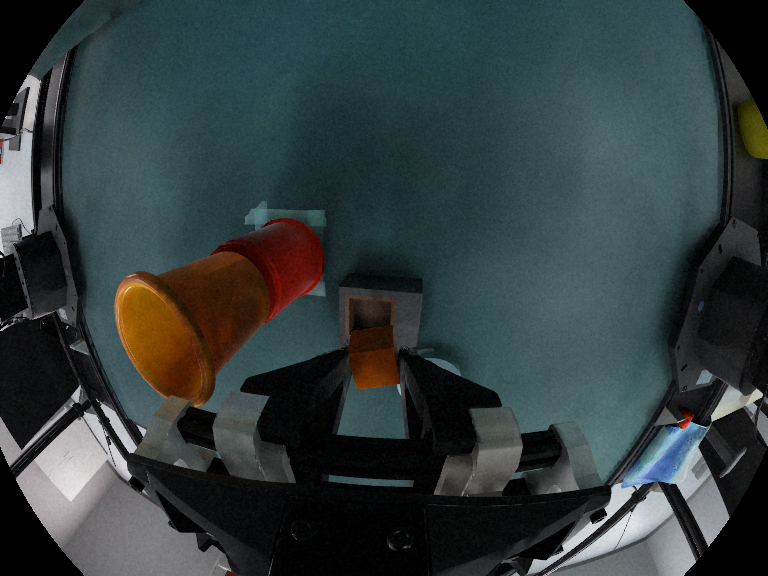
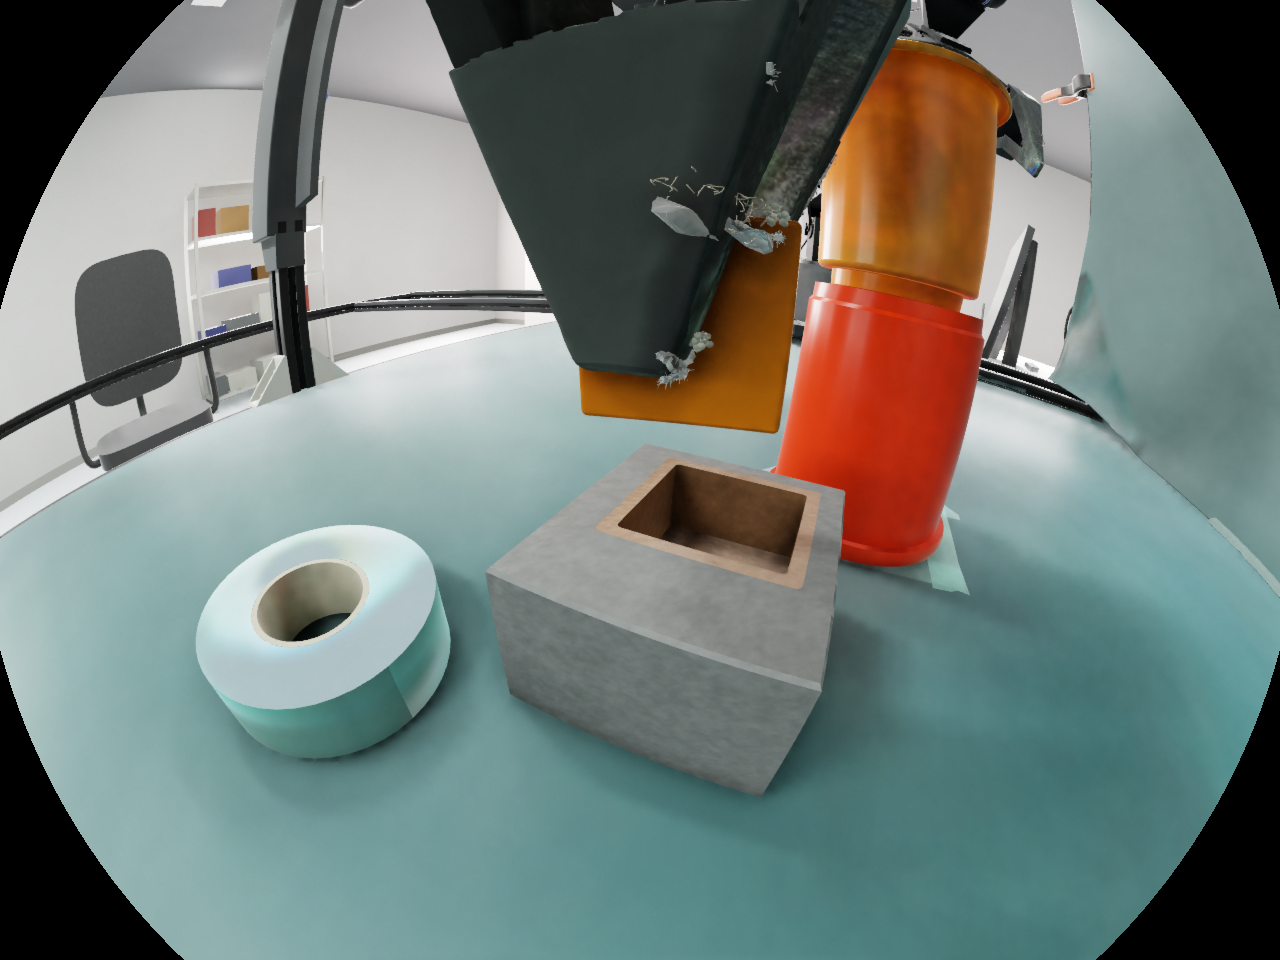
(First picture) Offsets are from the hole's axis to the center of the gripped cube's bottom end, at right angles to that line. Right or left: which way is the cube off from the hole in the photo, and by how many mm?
Right, 9 mm

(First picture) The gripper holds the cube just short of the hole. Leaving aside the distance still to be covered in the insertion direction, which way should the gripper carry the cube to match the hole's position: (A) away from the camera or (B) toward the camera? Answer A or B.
B

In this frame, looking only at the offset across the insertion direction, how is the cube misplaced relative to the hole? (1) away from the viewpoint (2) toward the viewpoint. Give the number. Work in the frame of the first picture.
1

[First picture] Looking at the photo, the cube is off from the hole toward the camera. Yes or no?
No

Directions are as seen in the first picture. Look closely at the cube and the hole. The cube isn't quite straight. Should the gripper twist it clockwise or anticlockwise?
clockwise

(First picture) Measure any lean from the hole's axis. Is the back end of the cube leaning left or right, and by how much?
Right, 6°

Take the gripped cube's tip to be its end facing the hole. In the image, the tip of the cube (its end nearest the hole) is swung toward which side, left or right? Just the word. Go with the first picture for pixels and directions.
left

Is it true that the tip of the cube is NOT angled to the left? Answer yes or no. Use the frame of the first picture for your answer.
no
